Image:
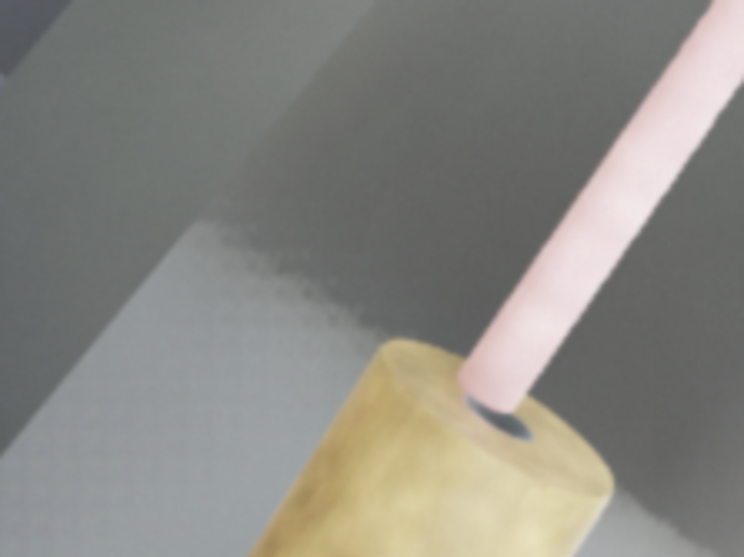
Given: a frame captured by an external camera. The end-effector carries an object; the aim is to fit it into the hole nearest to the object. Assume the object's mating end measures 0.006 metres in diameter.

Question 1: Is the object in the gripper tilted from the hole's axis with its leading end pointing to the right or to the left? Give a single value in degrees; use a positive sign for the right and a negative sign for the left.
-2

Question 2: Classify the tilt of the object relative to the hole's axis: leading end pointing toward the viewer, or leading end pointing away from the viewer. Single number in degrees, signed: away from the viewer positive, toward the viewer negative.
5

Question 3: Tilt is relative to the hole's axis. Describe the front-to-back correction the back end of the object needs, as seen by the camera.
Leaning away from the camera

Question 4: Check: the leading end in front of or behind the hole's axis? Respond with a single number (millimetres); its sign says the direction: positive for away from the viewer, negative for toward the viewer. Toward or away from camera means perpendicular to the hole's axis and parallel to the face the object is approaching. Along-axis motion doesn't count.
2.4

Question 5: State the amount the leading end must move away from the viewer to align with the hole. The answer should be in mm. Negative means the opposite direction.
-2.4

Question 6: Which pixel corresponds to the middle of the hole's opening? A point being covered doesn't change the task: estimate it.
(498, 417)

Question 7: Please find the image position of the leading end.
(485, 392)

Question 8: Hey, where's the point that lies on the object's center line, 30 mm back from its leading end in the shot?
(669, 124)

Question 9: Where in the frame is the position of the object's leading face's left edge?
(457, 373)

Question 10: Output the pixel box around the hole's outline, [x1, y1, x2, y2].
[465, 395, 531, 439]

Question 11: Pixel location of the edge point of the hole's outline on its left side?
(466, 396)

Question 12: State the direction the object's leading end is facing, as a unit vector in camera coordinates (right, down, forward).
[-0.55, 0.77, 0.31]

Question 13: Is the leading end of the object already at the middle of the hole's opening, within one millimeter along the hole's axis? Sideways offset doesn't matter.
yes

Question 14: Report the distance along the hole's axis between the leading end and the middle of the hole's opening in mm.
0.6 mm

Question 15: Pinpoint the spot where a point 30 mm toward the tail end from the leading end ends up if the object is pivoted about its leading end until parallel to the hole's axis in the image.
(664, 112)

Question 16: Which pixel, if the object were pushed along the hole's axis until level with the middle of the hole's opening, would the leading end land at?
(481, 398)
